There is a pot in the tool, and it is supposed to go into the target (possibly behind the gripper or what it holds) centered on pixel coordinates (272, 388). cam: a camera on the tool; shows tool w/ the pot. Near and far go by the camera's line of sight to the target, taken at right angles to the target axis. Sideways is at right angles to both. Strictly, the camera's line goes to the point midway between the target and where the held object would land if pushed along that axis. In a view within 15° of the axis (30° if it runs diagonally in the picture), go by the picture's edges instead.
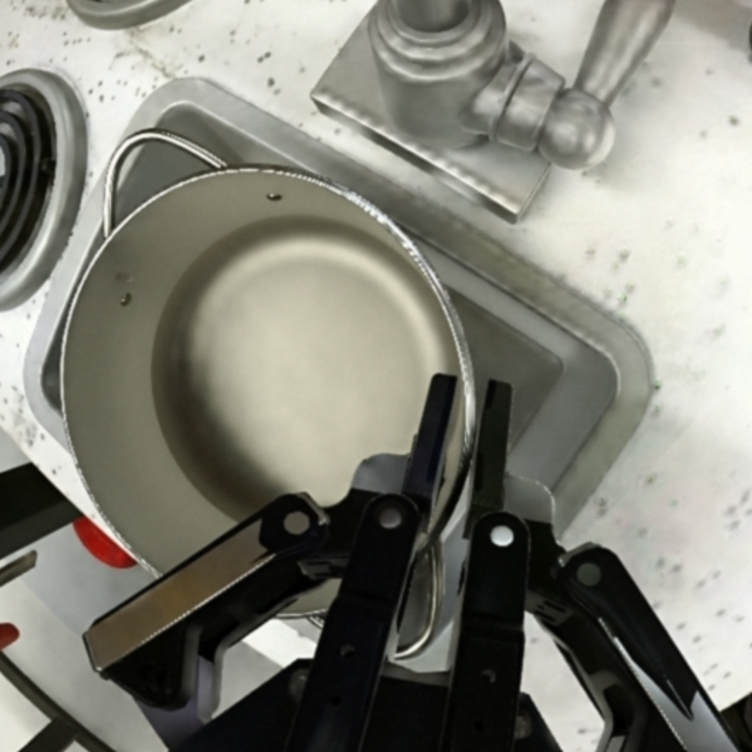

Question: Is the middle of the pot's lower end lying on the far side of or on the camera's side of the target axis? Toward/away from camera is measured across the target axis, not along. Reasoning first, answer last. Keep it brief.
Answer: Leading end at (304, 379), target at (272, 388)
Gap along the axis ≈ 5.3 mm
Pushed straight in, it lands at (309, 377)
Its miss has a component of 37.7 px towards the camera
Scale that way ≈ 2.36 px/mm
Offset = 37.7 / 2.36 = 16.0 mm
Answer: camera's side

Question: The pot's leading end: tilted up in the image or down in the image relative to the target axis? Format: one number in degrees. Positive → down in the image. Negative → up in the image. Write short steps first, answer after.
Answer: Leading end at (304, 379)
50 mm back along its center line: (246, 398)
If it were straight, that would be at (249, 402)
The difference has a component of 4.8 px up in the image
At about 3.51 px/mm, that's 4.8 / 3.51 = 1.4 mm
Its rear end leans asin(1.4 / 50) = 2° that way, so its leading end points down in the image
Answer: 2

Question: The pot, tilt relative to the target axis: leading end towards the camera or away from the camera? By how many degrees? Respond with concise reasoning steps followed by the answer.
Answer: Leading end at (304, 379)
50 mm back along its center line: (246, 398)
If it were straight, that would be at (249, 402)
The difference has a component of 0.9 px away from the camera
At about 3.05 px/mm, that's 0.9 / 3.05 = 0.3 mm
Its rear end leans asin(0.3 / 50) = 0° that way
Answer: 0 degrees

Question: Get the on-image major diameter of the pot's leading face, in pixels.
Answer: 273

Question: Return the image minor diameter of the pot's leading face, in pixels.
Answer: 255

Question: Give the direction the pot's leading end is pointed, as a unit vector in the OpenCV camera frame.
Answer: [0.12, -0.01, 0.99]
